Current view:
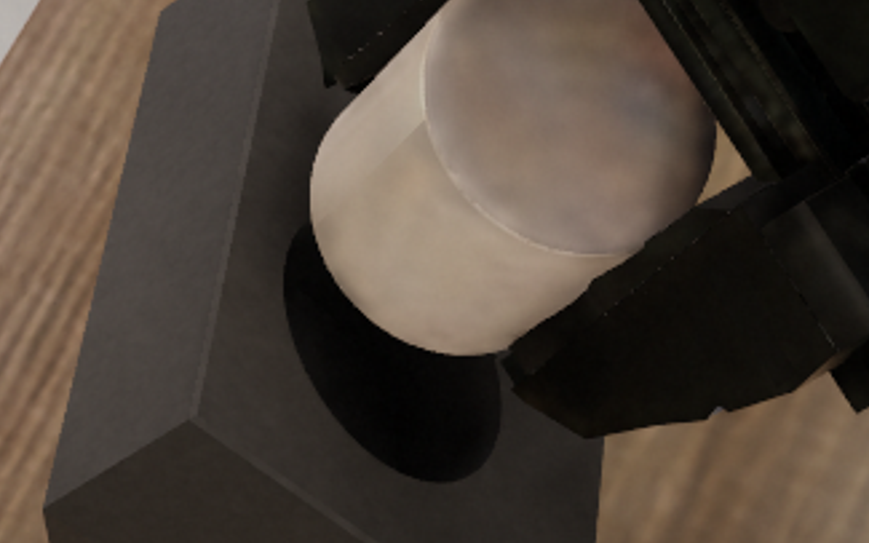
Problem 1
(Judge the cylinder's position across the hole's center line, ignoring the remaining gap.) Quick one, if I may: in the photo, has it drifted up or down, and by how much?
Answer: Up, 8.0 mm
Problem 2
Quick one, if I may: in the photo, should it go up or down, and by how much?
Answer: Down, 8.0 mm
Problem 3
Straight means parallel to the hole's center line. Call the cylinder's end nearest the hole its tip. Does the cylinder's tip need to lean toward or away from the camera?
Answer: It needs to lean toward the camera.
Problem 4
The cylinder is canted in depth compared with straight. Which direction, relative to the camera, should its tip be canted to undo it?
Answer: Toward the camera
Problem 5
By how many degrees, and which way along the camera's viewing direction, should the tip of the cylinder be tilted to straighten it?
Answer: 27° toward the camera
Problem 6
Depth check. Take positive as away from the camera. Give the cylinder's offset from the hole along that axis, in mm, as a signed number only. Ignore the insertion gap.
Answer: +2.8
